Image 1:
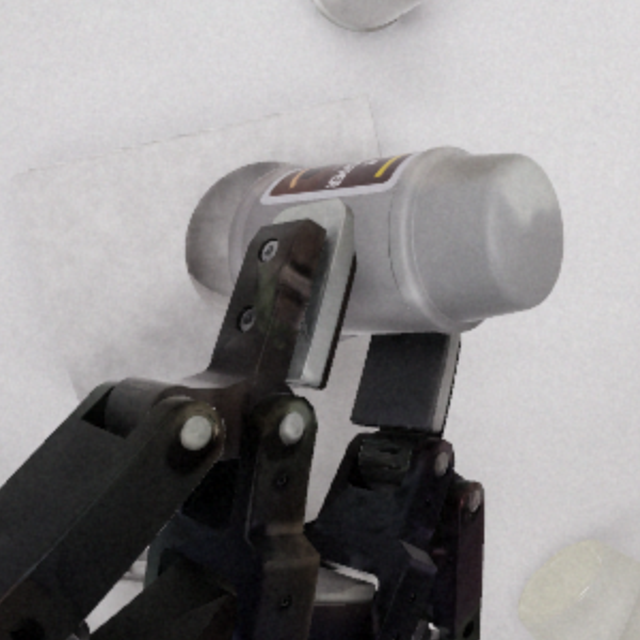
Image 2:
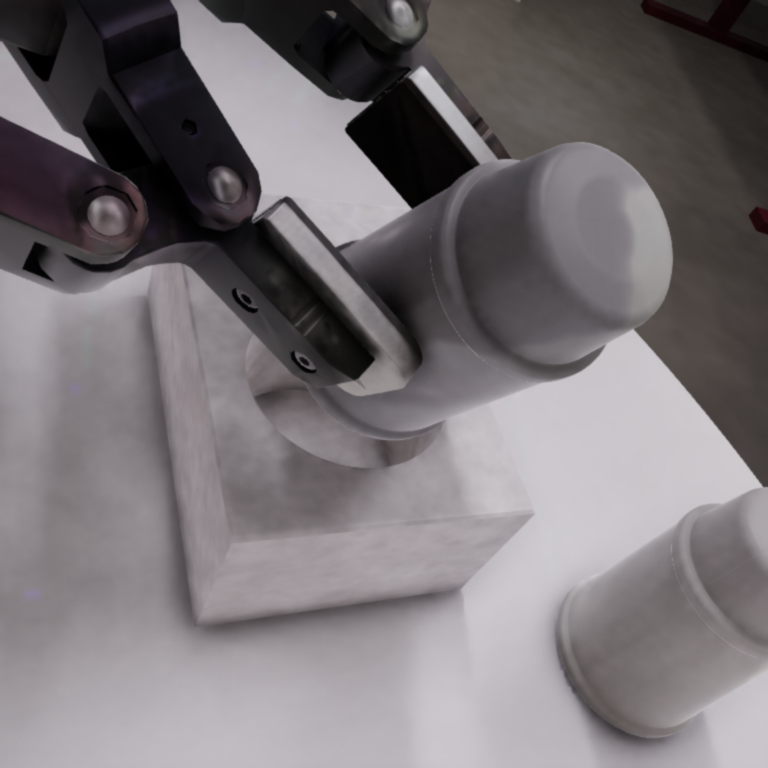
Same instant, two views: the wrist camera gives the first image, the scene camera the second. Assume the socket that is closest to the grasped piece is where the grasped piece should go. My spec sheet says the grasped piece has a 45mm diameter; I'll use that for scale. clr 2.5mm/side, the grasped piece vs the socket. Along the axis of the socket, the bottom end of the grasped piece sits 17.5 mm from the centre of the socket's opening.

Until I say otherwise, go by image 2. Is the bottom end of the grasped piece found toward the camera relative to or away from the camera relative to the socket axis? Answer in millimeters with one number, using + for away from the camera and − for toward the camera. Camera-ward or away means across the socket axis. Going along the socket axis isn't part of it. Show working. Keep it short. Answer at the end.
Image 2: leading end at [382, 340], socket at [349, 378]
Image 1: leading end at [297, 252], socket at [271, 247]
Let g be the gap along the axis, d the offset away from image 2's camera, and s the offset to the right in image 2
s ≈ 2.7 mm
In image 2 it looks 10.8 mm out along the axis: 0.68 g + 0.73 d - 0.01 s = 10.8
In image 1 it looks 5.9 mm out along the axis: 0.29 g - 0.92 d - 0.25 s = 5.9
Solving: g = 17.6 mm, d = -1.6 mm
Answer: -1.6
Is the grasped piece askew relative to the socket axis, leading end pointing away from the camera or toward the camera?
away
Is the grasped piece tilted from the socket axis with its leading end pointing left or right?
left
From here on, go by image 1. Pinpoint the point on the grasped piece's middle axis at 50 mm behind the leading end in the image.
[458, 243]
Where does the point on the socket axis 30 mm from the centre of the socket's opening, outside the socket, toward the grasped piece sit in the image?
[301, 269]
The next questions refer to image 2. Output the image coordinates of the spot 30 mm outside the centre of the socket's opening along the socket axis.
[393, 291]
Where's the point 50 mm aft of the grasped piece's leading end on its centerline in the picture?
[526, 267]
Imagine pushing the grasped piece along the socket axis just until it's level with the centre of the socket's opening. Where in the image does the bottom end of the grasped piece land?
[357, 388]
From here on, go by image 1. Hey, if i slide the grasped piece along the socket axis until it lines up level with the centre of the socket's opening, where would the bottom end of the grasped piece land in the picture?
[280, 241]
